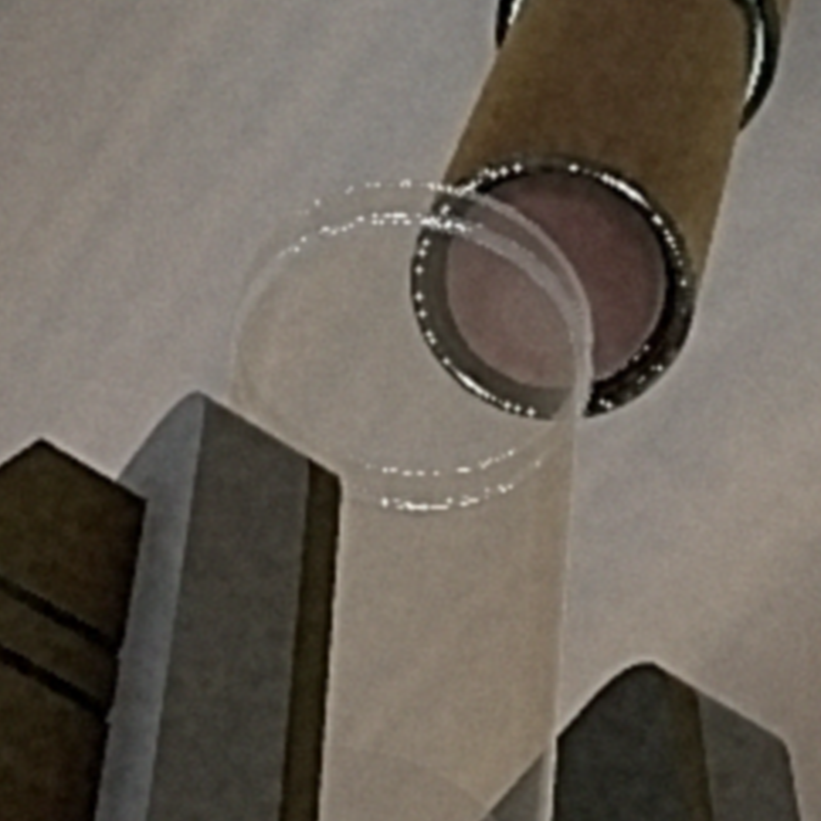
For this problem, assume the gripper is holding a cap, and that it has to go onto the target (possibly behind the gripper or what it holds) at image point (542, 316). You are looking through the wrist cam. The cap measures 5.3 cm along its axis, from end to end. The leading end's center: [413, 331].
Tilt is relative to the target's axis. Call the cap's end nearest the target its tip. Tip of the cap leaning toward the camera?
Yes

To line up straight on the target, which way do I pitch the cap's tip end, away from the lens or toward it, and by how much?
Away from the lens, 9.0°
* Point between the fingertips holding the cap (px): [360, 808]
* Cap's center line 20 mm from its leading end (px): [379, 586]
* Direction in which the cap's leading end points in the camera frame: [0.07, -0.70, 0.72]
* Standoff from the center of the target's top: 3.8 mm
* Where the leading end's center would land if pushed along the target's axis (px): [426, 301]
